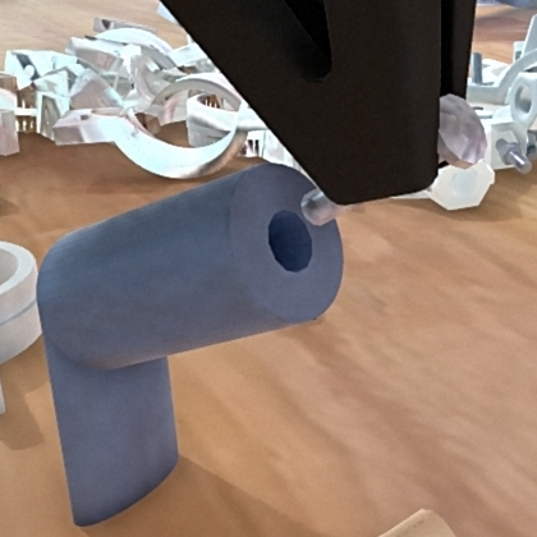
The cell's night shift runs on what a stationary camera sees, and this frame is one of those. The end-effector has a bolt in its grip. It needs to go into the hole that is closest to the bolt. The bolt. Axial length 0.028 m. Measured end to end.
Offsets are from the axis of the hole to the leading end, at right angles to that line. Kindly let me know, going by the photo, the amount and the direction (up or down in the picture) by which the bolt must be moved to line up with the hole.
Down, 3.1 mm

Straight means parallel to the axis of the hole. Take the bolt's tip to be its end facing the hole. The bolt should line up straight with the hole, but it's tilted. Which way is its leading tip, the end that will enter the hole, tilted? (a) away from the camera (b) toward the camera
a

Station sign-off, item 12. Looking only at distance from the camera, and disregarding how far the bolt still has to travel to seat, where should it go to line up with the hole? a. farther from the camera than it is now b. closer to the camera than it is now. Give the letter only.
a

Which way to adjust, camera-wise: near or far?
Far.

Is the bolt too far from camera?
No

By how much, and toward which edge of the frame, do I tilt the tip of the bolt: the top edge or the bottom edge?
7° toward the top edge

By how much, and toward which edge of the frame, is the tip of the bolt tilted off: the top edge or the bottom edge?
7° toward the bottom edge
